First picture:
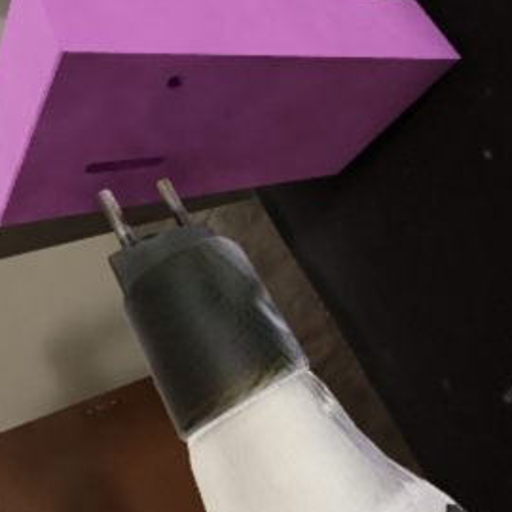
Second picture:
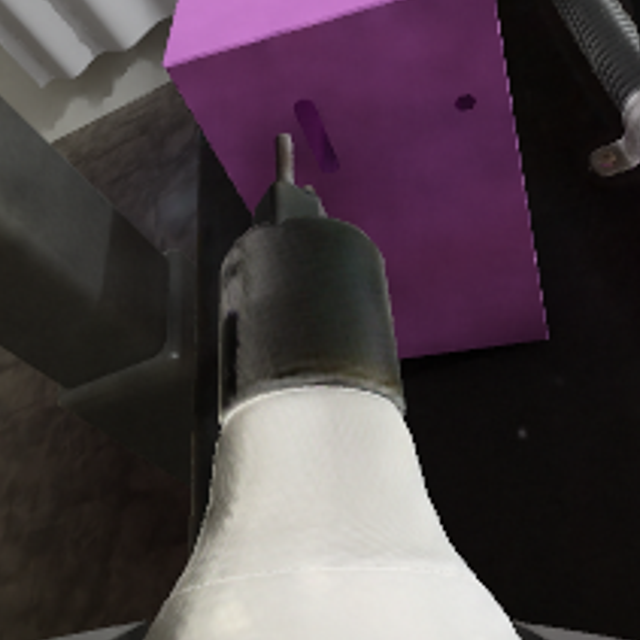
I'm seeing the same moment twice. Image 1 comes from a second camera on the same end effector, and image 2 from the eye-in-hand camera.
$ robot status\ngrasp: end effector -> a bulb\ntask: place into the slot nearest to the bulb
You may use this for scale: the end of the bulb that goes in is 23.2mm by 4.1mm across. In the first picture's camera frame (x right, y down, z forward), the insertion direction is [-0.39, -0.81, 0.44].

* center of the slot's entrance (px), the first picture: (126, 164)
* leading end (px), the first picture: (133, 187)
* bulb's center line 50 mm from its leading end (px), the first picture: (220, 354)
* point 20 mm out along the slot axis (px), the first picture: (152, 230)
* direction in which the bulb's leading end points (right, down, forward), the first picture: [-0.47, -0.76, 0.45]
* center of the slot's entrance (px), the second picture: (317, 138)
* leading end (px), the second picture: (295, 164)
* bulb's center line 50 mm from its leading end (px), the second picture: (309, 357)
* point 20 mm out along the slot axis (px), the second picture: (316, 202)
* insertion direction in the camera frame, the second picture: [0.06, -0.77, 0.64]
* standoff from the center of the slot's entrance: 0.35 cm
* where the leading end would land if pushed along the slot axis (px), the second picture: (295, 154)
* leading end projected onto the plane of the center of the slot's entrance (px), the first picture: (129, 176)

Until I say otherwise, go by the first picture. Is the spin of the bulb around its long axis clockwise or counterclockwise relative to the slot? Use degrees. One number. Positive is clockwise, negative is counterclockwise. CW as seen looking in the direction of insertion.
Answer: 2

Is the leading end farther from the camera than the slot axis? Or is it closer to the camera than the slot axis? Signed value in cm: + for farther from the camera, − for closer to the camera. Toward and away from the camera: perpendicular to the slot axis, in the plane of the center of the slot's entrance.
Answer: 0.72

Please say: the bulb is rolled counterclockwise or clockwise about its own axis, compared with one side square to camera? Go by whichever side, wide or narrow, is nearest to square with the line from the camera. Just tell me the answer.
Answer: clockwise

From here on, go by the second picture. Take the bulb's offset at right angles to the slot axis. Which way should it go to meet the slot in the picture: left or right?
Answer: Right

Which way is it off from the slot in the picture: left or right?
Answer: Left
